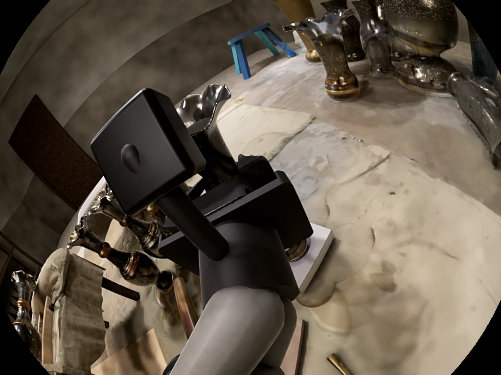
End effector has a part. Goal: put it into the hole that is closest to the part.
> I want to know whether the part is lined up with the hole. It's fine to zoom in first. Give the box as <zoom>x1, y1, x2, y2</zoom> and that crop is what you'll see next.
<zoom>200, 110, 370, 280</zoom>
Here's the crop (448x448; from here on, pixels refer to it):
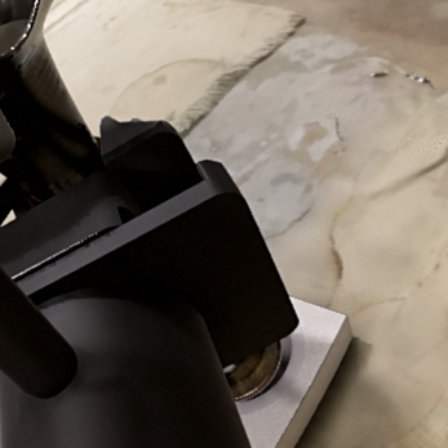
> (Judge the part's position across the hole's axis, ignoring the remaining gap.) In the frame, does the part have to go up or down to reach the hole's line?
It has to go up in the frame.
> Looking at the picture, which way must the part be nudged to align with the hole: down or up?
Up
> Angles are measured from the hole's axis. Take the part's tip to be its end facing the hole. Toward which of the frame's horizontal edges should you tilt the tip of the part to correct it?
Toward the bottom edge
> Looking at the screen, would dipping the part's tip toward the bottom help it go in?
Yes
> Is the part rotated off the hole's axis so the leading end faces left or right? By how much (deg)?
1° left
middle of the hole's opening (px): (239, 351)
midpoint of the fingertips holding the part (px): (64, 156)
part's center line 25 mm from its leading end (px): (221, 342)
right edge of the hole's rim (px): (291, 337)
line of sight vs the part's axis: 25°
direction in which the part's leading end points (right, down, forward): [0.44, 0.56, 0.70]
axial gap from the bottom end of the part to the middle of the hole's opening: 5.7 mm
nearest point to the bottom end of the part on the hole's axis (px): (236, 349)
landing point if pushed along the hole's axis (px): (233, 356)
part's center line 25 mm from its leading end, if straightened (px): (220, 340)
